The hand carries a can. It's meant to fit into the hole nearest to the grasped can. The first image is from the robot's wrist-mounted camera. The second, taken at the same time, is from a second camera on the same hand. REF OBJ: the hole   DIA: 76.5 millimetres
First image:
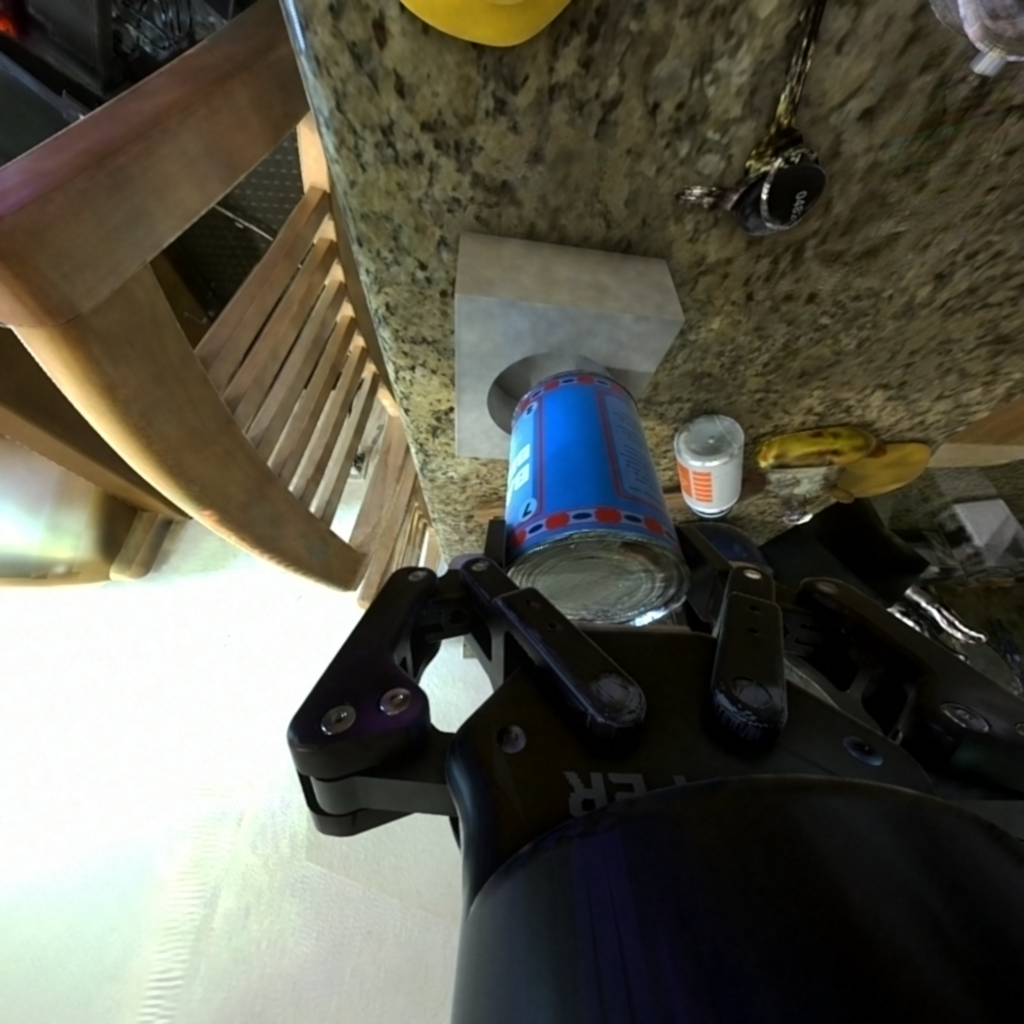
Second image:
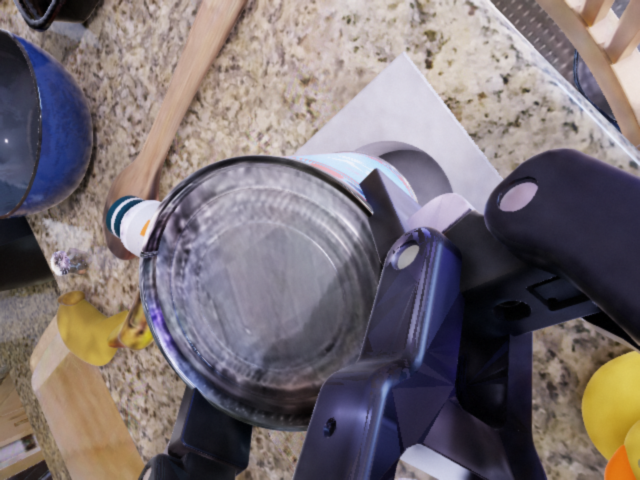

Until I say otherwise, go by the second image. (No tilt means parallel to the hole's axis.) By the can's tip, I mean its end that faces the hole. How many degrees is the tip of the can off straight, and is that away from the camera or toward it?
12.5°, away from the camera
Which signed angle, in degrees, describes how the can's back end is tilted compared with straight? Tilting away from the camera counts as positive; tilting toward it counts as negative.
-12.5°
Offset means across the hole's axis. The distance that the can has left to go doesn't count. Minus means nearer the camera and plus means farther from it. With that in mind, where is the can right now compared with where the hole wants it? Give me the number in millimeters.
+13.5 mm
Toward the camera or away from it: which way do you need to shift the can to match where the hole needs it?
Toward
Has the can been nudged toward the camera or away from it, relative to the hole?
Away from it
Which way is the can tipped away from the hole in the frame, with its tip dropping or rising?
rising
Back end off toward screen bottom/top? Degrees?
Toward screen bottom, 9.5°
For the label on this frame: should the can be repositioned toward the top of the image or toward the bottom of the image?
Top
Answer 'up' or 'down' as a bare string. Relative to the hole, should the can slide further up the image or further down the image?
up
